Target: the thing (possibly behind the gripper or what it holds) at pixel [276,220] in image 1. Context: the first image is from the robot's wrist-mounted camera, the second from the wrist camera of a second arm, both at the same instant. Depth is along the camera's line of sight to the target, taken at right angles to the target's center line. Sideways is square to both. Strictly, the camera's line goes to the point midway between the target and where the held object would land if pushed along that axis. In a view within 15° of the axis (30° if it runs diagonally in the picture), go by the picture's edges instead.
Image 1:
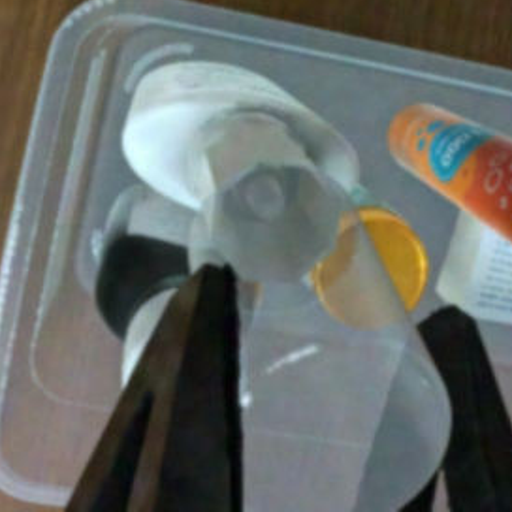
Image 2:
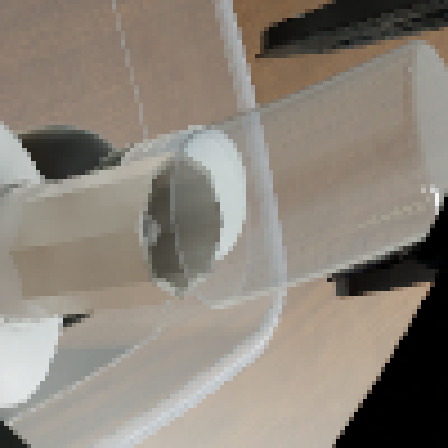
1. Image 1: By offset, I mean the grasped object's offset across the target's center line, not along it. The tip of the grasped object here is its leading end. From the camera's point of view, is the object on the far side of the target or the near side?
The far side
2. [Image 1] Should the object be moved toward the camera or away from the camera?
toward the camera
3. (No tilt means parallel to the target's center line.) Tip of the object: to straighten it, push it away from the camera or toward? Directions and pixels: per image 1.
Away
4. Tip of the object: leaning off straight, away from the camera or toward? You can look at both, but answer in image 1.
Toward
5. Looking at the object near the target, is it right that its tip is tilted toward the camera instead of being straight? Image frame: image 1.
Yes
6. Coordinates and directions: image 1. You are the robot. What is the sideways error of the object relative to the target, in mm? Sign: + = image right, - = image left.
-2.0 mm
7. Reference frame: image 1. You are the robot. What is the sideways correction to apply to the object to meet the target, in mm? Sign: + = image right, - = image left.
+2.0 mm
